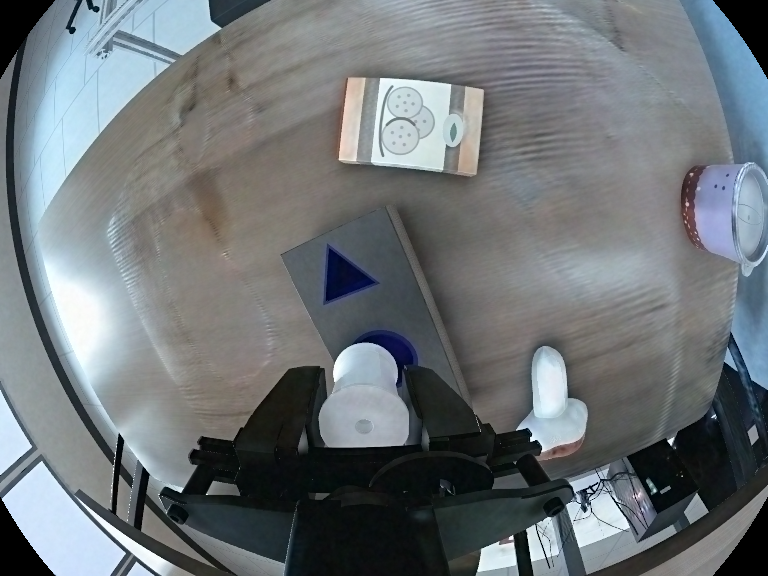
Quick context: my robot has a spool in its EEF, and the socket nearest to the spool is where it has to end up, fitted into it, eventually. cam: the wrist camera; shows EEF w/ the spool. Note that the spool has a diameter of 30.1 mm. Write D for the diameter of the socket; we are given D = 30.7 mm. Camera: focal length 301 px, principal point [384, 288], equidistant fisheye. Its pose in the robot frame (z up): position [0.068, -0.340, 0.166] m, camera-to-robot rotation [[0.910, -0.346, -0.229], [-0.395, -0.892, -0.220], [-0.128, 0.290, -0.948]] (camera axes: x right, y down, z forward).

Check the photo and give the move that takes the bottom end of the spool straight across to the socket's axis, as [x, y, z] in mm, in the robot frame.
[6.0, -2.9, 0.0]
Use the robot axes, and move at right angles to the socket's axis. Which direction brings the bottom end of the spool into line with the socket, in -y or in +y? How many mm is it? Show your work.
Move right ≈ 6.5 mm, along [0.79, -0.62, 0.00]
Move away from the camera ≈ -1.4 mm, along [-0.62, -0.79, 0.00]
y: 6.5 × -0.62 + -1.4 × -0.79 = -2.9 mm
=> -y, 2.9 mm
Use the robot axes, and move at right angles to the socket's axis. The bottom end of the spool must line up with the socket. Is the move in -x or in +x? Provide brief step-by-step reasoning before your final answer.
Move right ≈ 6.5 mm, along [0.79, -0.62, 0.00]
Move away from the camera ≈ -1.4 mm, along [-0.62, -0.79, 0.00]
x: 6.5 × 0.79 + -1.4 × -0.62 = 6.0 mm
=> +x
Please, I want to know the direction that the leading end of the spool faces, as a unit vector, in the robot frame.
[-0.24, -0.12, -0.96]
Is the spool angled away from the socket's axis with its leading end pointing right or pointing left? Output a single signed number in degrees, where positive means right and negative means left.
-7
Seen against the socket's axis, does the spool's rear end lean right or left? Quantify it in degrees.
Right, 7°
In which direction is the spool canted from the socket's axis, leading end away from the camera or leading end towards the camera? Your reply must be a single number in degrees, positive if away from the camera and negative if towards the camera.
14
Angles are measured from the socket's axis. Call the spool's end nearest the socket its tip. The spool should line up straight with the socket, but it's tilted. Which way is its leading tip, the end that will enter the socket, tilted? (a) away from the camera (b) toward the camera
a
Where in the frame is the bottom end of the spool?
[365, 372]
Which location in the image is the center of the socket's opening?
[382, 361]
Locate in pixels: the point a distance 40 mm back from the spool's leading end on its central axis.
[364, 413]
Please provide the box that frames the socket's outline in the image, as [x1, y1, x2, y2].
[353, 334, 413, 386]
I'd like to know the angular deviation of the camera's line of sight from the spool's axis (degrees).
21°
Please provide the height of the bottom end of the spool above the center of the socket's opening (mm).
11.9 mm
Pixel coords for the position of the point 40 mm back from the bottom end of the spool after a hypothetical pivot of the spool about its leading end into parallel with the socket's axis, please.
[345, 430]
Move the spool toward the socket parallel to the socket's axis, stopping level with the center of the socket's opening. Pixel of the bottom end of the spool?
[369, 360]
